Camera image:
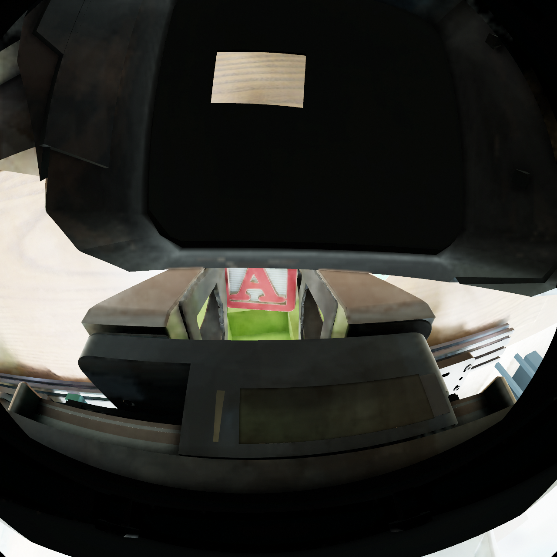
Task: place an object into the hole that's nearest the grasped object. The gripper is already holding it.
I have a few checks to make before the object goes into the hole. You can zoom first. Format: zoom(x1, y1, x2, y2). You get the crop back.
zoom(190, 240, 390, 440)
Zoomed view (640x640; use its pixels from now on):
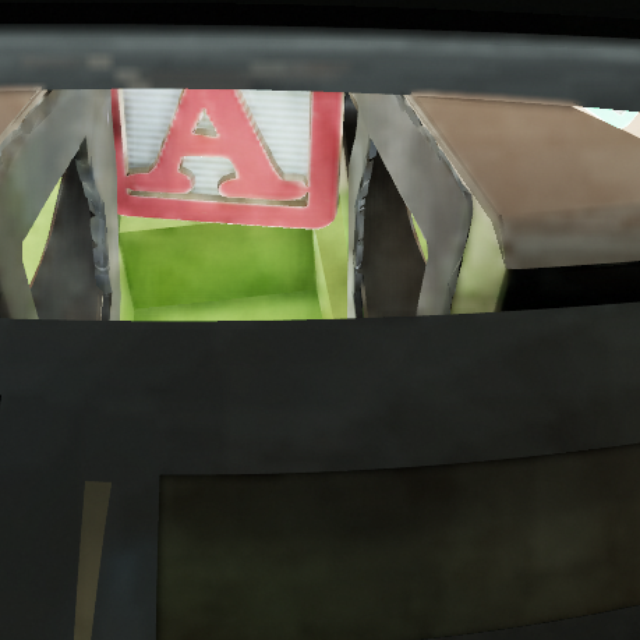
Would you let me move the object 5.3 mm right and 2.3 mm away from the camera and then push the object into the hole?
No. That move goes the wrong way. Tilt the object's tail end 5.2° left, pivoting on its leading end. Roll it 10.2° counterclockwise, as seen from its tail end. Move the object 5.3 mm left and 2.3 mm away from the camera. Then guide it straight in.
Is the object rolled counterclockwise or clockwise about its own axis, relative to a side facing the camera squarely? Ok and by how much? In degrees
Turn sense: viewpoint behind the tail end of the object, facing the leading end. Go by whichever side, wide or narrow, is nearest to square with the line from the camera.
clockwise, 8.4°
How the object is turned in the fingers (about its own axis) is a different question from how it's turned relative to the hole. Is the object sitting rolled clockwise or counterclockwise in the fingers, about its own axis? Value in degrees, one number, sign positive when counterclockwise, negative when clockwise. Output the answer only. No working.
-8.3
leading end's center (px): [234, 161]
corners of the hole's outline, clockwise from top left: [116, 232], [311, 211], [339, 350], [100, 375]
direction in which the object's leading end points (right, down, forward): [-0.01, 0.87, 0.49]
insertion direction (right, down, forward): [0.08, 0.87, 0.49]
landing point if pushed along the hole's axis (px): [251, 291]
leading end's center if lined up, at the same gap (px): [195, 158]
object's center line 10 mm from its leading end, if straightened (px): [226, 98]
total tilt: 5.3°
